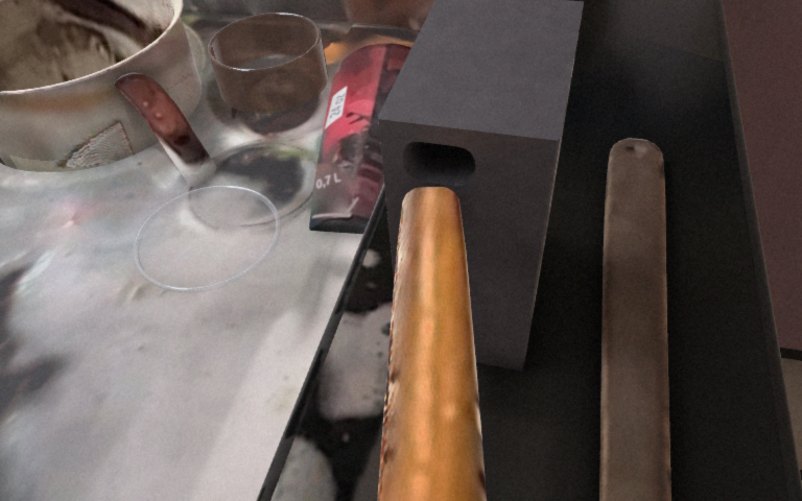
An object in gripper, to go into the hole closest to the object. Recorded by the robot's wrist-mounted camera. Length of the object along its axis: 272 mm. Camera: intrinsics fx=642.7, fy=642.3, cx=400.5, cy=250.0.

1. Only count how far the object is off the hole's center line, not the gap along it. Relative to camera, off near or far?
Far

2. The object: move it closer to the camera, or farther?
Closer

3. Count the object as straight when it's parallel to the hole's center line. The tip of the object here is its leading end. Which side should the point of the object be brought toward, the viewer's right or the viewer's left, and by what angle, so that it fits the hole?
The viewer's right, 14°

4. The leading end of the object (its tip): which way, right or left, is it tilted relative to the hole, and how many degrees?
Left, 14°

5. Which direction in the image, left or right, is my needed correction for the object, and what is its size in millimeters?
Left, 0.9 mm
